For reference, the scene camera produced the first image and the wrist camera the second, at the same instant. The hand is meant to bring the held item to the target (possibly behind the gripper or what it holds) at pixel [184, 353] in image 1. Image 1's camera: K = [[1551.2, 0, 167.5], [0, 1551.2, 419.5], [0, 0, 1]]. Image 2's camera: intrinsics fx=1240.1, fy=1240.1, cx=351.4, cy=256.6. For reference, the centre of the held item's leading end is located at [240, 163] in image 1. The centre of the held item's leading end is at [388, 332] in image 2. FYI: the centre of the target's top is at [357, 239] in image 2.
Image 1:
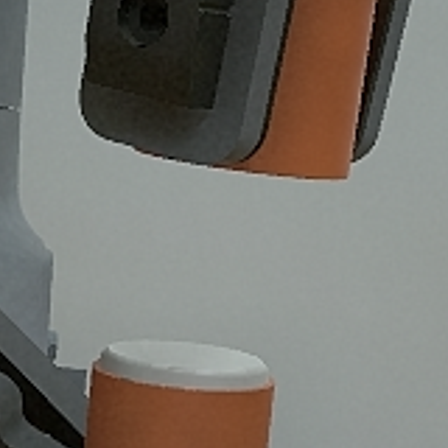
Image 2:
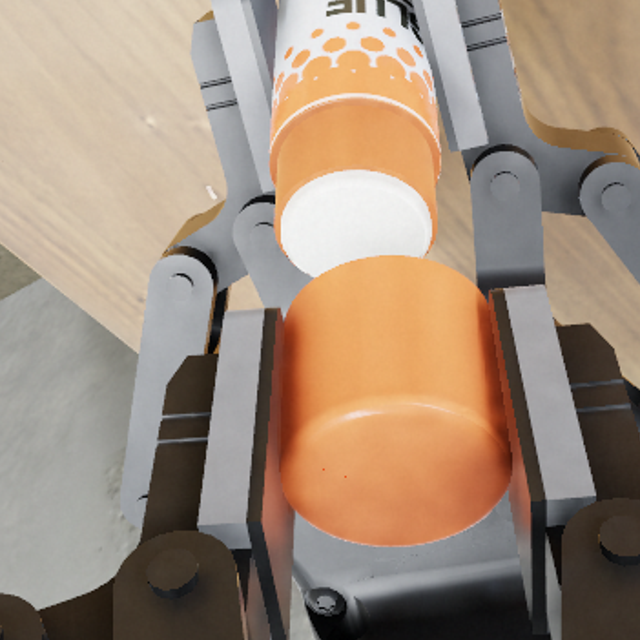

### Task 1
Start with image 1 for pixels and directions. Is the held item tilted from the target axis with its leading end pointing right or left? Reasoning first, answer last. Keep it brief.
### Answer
Leading end at [240, 163]
10 mm back along its center line: [251, 82]
If it were straight, that would be at [248, 82]
The difference has a component of 3.5 px right
At about 8.03 px/mm, that's 3.5 / 8.03 = 0.4 mm
Its rear end leans asin(0.4 / 10) = 2° that way, so its leading end points left
=> Left
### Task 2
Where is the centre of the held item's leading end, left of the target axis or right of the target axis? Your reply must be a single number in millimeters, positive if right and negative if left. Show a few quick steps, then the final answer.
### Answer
Leading end at [240, 163], target at [184, 353]
Gap along the axis ≈ 26.1 mm
Pushed straight on, it lands at [220, 366]
Its miss has a component of 36.6 px right
Scale that way ≈ 7.59 px/mm
Offset = 36.6 / 7.59 = 4.8 mm
=> 4.8
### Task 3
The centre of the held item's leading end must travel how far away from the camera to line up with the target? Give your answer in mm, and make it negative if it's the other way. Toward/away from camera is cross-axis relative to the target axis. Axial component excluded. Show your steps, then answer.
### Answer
Image 1: leading end at [240, 163], target at [184, 353]
Image 2: leading end at [388, 332], target at [357, 239]
Let g be the gap along the axis, d the offset away from image 1's camera, and s the offset to the right in image 1
s ≈ 4.8 mm
In image 1 it looks 24.5 mm out along the axis: 0.99 g + 0.17 d = 24.5
In image 2 it looks 3.7 mm across the axis (right is positive): -0.85 d - 0.53 s = 3.7
Solving: g = 26.0 mm, d = -7.3 mm
=> 7.3
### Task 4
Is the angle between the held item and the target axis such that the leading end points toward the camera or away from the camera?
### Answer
Away
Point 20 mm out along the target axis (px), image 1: [198, 204]
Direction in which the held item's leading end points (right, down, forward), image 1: [-0.13, 0.96, 0.24]
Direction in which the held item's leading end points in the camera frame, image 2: [-0.02, -0.66, 0.75]
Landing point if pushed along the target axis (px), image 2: [381, 198]
